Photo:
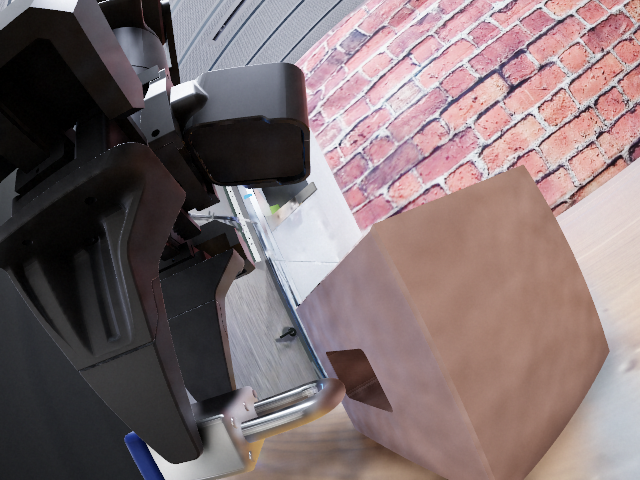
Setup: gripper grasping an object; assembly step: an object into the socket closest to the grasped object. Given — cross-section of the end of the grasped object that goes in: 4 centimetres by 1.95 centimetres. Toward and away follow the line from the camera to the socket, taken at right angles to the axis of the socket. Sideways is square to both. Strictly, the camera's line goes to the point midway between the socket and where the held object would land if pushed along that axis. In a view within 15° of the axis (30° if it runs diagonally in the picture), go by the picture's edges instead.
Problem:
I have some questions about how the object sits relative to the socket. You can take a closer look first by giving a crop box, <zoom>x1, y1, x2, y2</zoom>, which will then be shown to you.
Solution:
<zoom>100, 120, 460, 480</zoom>
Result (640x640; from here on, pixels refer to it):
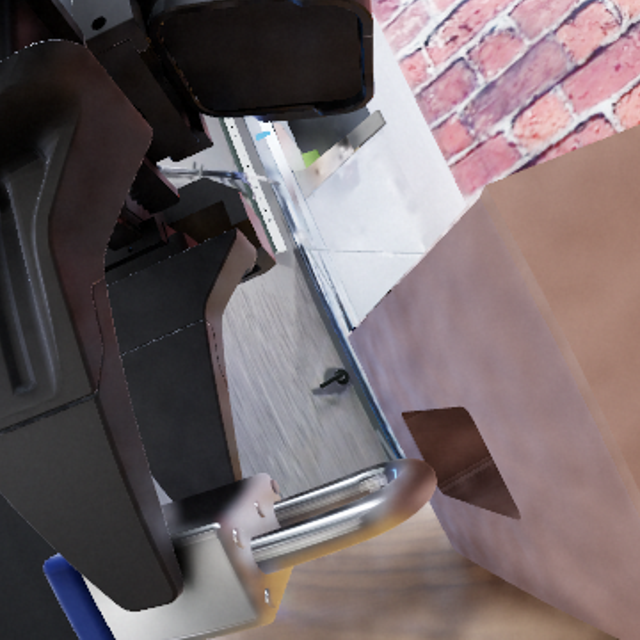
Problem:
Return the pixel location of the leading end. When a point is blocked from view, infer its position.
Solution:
[434, 471]
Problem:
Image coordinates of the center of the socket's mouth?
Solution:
[451, 458]
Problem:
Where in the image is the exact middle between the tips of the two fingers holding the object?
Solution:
[198, 563]
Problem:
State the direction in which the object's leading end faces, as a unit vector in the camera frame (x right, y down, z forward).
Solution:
[0.92, -0.38, 0.14]
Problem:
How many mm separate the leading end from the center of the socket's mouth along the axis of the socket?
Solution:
4.0 mm
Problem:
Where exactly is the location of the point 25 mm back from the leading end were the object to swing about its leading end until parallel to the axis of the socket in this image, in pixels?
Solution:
[311, 532]
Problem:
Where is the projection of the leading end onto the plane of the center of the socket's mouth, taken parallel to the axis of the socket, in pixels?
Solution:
[452, 461]
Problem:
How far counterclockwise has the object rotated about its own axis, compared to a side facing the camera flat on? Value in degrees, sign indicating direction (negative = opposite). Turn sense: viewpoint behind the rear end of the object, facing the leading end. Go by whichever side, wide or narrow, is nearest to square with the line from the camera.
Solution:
-14.7
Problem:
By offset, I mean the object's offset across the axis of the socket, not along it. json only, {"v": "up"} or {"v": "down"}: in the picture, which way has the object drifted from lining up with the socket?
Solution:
{"v": "down"}
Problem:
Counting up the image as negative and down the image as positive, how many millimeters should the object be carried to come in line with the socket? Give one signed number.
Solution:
-0.6 mm
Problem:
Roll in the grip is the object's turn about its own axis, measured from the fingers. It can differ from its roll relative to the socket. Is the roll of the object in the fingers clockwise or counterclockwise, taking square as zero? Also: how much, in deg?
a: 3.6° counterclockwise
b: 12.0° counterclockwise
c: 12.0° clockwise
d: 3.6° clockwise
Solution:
d
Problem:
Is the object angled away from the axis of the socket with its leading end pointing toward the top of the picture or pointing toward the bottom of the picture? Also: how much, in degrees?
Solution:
4.9° down
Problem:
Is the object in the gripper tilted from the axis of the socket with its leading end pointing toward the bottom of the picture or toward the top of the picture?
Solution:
down
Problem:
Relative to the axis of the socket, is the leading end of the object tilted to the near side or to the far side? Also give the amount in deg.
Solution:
11.9° to the near side
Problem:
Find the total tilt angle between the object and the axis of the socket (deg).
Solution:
12.8
